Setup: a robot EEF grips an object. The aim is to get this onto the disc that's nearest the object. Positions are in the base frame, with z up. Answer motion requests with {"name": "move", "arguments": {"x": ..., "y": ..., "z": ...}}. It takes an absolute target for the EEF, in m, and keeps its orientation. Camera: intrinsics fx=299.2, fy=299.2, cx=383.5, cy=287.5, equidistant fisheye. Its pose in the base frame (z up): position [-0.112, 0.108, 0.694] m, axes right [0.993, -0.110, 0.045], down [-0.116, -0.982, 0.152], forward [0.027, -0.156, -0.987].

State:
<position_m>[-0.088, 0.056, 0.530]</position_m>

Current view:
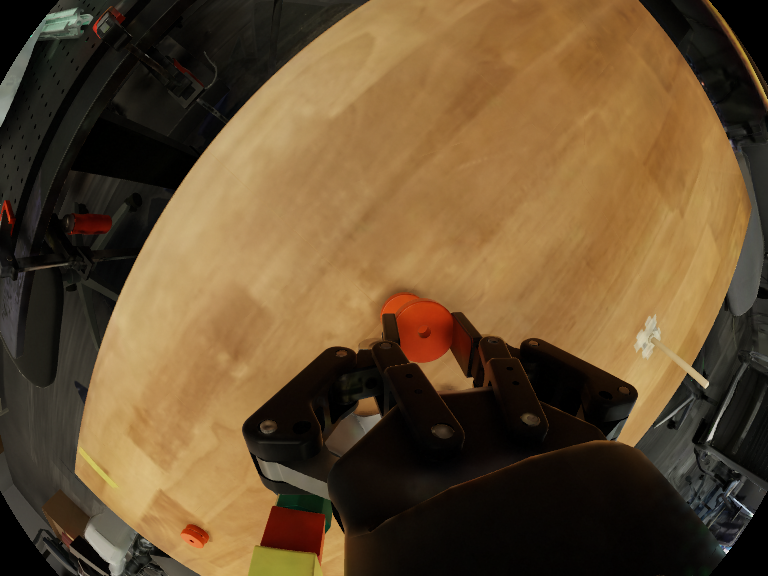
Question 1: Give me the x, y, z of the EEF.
[-0.088, 0.056, 0.530]

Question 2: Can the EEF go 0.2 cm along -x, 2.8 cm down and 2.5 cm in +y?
{"name": "move", "arguments": {"x": -0.090, "y": 0.081, "z": 0.502}}

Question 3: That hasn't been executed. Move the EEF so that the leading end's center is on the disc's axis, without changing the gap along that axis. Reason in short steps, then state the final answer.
Now at [-0.088, 0.056, 0.530]
Move by [-0.005, -0.005, 0.000]
x: -0.088 - 0.005 = -0.093
y: 0.056 - 0.005 = 0.051
z: 0.530 + 0.000 = 0.530
So: {"name": "move", "arguments": {"x": -0.093, "y": 0.051, "z": 0.530}}
